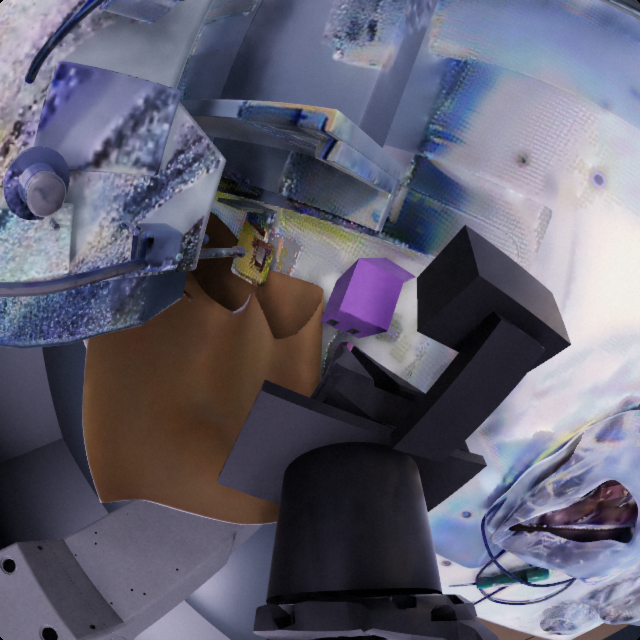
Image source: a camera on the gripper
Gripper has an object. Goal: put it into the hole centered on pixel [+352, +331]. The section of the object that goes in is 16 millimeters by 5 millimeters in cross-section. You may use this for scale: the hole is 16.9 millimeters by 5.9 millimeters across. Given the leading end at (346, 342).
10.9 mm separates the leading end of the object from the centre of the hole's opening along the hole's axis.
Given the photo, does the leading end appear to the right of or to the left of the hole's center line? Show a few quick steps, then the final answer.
Leading end at (346, 342), hole at (352, 331)
Gap along the axis ≈ 10.9 mm
Pushed straight in, it lands at (351, 328)
Its miss has a component of 2.3 px to the left
Scale that way ≈ 1.42 px/mm
Offset = 2.3 / 1.42 = 1.6 mm
Answer: left

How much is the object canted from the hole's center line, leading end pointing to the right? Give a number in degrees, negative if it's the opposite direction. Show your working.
Leading end at (346, 342)
10 mm back along its center line: (340, 356)
If it were straight, that would be at (340, 356)
The difference has a component of 0.0 px to the right
At about 1.47 px/mm, that's 0.0 / 1.47 = 0.0 mm
Its tail end leans asin(0.0 / 10) = 0° that way
Answer: 0

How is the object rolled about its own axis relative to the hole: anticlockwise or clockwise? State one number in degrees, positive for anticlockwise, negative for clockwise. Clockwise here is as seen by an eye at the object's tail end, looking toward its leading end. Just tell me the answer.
-8

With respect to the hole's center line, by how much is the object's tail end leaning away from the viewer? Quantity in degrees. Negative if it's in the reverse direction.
0
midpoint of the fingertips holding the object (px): (344, 353)
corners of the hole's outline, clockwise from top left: (345, 331), (352, 328), (360, 331), (352, 334)
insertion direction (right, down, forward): [0.36, -0.91, 0.21]
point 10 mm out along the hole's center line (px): (347, 344)
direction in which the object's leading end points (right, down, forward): [0.36, -0.91, 0.21]
